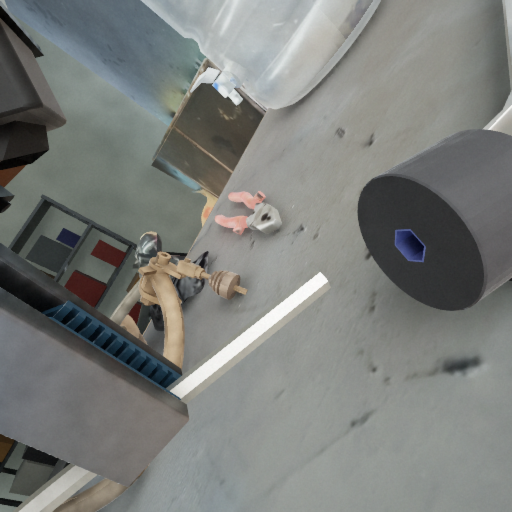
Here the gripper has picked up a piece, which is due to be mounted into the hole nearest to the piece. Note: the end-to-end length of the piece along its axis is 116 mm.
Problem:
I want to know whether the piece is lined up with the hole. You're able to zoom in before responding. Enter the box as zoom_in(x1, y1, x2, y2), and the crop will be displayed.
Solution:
zoom_in(160, 110, 450, 400)
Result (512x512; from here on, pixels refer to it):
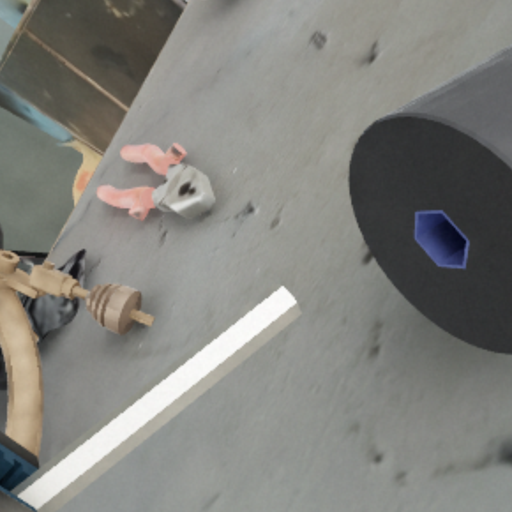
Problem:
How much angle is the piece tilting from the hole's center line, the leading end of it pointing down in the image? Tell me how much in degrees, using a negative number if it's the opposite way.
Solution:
-6.7
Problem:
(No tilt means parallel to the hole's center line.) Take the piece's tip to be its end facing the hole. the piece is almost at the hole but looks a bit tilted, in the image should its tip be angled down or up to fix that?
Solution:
its tip should be angled down.
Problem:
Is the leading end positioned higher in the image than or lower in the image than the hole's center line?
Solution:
Higher
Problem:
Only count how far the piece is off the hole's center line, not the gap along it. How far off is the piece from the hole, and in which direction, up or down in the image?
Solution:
5.6 mm up
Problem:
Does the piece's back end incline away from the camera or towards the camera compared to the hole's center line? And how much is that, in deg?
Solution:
6.0° away
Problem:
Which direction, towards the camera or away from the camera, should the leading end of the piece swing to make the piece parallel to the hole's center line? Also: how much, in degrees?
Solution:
6.0° away
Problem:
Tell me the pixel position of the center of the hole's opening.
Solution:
(440, 239)
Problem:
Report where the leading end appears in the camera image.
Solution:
(288, 298)
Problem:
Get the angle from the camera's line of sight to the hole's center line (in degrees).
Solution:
56.2
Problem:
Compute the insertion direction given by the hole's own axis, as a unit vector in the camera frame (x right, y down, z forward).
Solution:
[0.85, -0.49, 0.20]
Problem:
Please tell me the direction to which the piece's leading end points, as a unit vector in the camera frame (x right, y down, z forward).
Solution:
[0.78, -0.61, 0.12]
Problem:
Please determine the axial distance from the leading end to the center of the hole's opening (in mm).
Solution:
30.4
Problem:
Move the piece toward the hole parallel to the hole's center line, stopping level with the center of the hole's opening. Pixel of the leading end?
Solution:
(419, 215)
